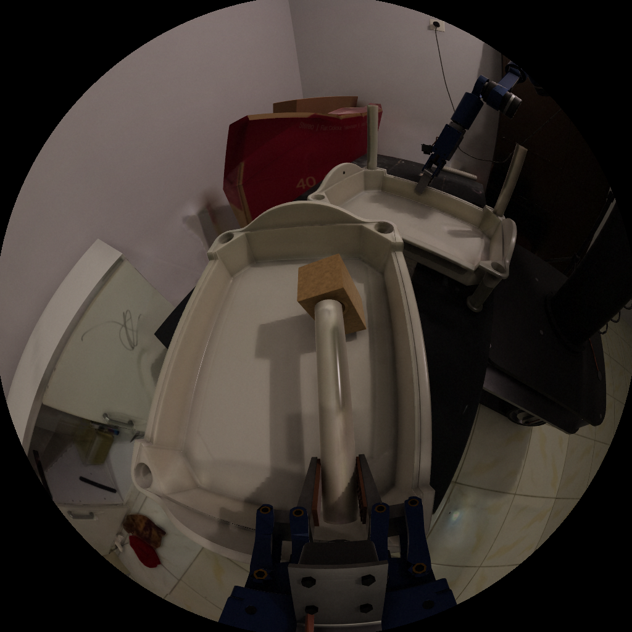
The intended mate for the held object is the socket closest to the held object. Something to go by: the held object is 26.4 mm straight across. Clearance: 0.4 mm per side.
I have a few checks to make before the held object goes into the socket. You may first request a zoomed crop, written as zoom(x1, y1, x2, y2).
zoom(280, 270, 410, 400)
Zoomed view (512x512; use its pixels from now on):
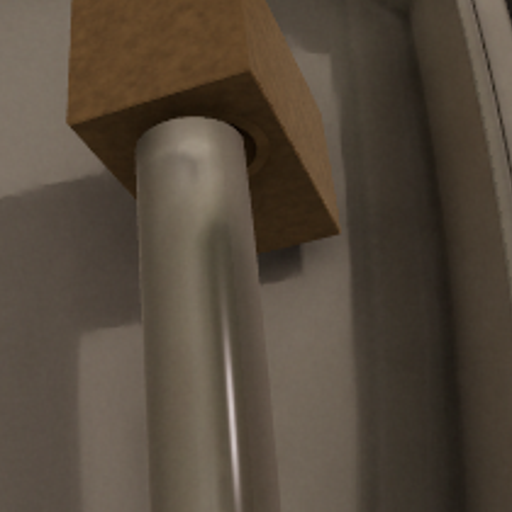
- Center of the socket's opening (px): (203, 153)
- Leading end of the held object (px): (189, 147)
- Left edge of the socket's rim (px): (148, 157)
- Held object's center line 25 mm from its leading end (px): (196, 238)
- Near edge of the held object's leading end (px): (186, 116)
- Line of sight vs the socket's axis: 55 deg
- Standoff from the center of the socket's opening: 2 mm
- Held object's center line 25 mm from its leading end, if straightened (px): (195, 236)
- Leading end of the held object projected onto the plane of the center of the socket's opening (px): (189, 140)
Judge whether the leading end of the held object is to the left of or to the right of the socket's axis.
Left
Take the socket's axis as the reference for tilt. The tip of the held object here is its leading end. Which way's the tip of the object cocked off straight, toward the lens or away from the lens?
Toward
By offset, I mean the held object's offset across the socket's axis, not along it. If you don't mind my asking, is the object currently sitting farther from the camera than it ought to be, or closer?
closer
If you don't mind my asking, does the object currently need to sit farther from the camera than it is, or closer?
farther
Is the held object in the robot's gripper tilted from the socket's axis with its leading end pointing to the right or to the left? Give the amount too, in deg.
1 deg left
